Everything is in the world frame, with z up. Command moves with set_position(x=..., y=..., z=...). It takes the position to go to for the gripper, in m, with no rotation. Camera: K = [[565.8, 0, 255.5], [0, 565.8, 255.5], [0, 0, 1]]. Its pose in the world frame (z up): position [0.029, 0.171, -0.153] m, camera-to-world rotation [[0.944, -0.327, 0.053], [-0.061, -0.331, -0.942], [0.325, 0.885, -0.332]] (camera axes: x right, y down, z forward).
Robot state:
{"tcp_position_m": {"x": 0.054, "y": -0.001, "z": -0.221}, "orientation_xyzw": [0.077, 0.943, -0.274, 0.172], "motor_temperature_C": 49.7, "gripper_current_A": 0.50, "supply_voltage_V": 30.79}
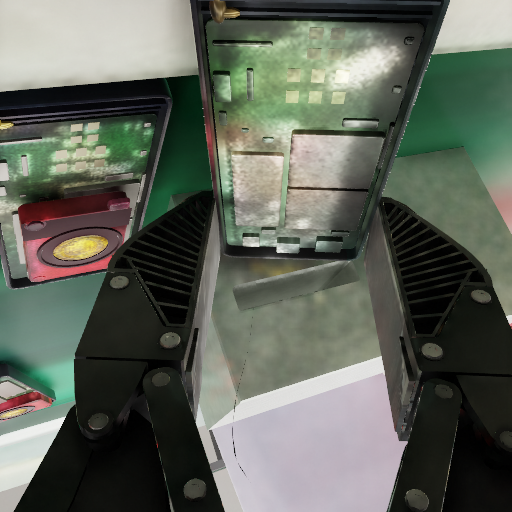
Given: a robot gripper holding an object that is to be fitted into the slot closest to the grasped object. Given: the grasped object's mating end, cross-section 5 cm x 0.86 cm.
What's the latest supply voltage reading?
30.79 V

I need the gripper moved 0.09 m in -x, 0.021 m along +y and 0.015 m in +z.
set_position(x=-0.036, y=0.020, z=-0.206)

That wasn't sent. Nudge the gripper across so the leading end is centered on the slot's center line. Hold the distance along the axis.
set_position(x=0.057, y=-0.002, z=-0.211)
